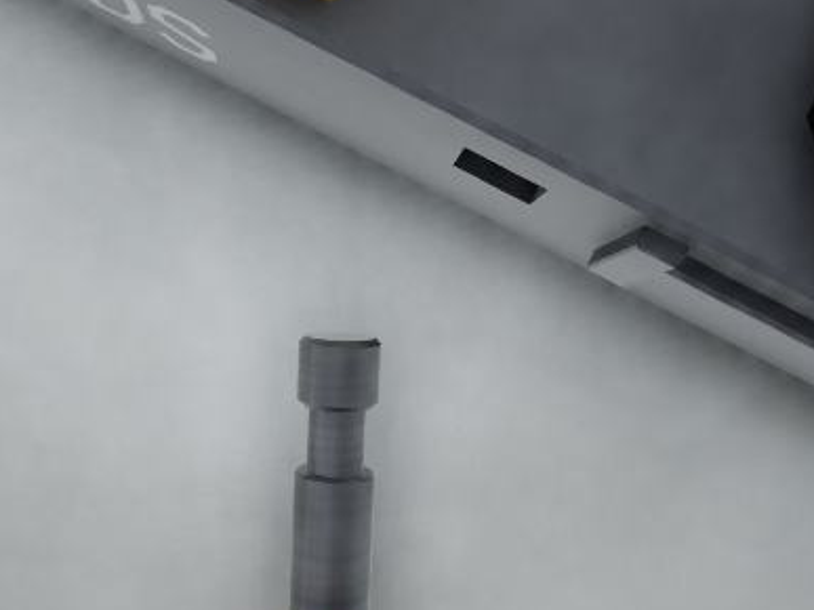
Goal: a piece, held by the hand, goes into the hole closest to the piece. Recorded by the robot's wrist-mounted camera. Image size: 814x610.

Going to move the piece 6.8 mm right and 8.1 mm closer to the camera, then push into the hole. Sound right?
Not yet. That move goes the wrong way. Swing the piece's back end 24 degrees left and 11 degrees closer to the camera, pivoting on its leading end. Move the piece 6.8 mm right and 8.1 mm farther from the camera. Then guide it straight in.
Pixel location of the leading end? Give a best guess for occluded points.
(340, 336)
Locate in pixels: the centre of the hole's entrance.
(498, 176)
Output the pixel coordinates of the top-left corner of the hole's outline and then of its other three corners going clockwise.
(464, 147), (547, 189), (530, 204), (452, 164)
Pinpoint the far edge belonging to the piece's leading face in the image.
(340, 331)
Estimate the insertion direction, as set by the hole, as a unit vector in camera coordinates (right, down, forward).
[0.46, -0.89, 0.07]
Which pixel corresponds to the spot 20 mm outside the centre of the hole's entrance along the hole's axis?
(411, 346)
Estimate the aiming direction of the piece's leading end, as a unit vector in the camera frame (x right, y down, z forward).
[0.04, -0.99, -0.09]
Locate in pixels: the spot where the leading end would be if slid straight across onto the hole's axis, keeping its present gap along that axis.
(399, 370)
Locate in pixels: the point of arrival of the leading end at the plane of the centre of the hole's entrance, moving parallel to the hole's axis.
(447, 129)
